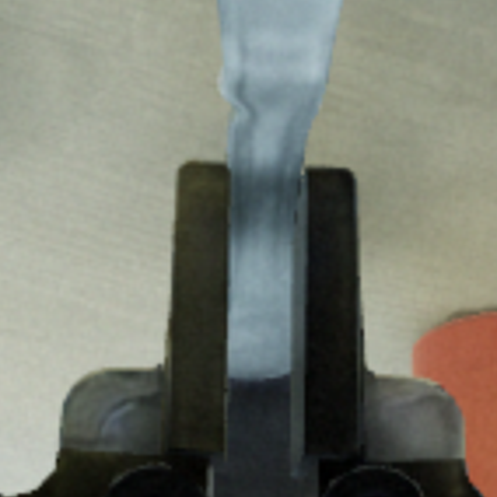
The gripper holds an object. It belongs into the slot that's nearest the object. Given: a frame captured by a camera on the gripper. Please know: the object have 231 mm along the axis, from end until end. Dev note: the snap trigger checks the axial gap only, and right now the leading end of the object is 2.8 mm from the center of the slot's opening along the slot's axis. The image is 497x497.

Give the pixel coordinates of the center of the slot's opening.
(273, 382)
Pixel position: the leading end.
(249, 374)
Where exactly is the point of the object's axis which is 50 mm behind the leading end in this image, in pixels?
(257, 285)
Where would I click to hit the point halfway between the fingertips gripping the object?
(265, 190)
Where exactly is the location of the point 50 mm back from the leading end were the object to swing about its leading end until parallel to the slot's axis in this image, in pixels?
(267, 285)
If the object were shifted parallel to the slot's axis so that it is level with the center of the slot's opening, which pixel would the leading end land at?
(249, 378)
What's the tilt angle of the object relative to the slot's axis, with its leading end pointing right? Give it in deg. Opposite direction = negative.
2
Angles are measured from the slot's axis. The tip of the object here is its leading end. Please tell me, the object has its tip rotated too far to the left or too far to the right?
Too far to the right.
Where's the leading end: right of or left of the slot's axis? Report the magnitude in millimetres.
Left, 5.2 mm
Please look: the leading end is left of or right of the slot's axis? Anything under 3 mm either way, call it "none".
Left
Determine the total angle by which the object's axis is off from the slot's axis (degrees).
2 degrees
